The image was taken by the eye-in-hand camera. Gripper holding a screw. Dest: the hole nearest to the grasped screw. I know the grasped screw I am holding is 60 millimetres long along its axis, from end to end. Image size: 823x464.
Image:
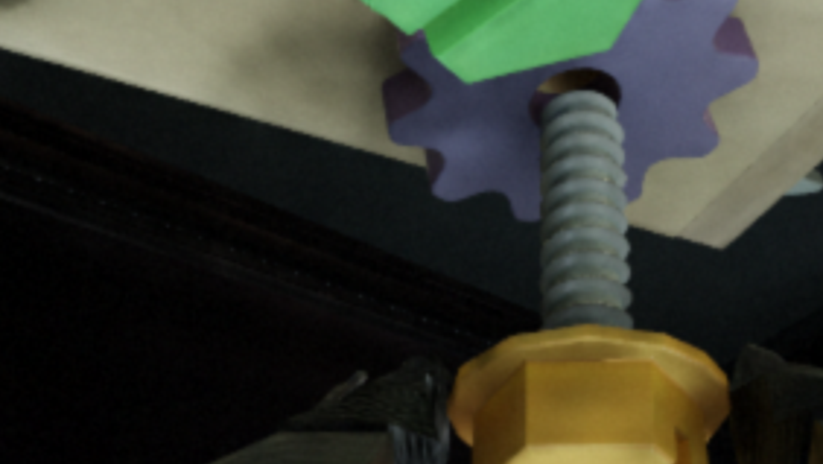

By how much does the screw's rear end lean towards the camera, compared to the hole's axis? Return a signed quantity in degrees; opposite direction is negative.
3
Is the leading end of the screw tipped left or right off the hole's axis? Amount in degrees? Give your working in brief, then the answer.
Leading end at [578, 114]
50 mm back along its center line: [585, 421]
If it were straight, that would be at [663, 417]
The difference has a component of 75.6 px left
At about 8.37 px/mm, that's 75.6 / 8.37 = 9.0 mm
Its rear end leans asin(9.0 / 50) = 10° that way, so its leading end points right
Answer: right, 10°
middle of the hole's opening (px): [575, 103]
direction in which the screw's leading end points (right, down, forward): [0.01, -0.84, 0.55]
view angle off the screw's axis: 46°
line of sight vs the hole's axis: 48°
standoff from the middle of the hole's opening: 1.8 mm
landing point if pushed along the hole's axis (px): [576, 105]
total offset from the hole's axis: 0.5 mm
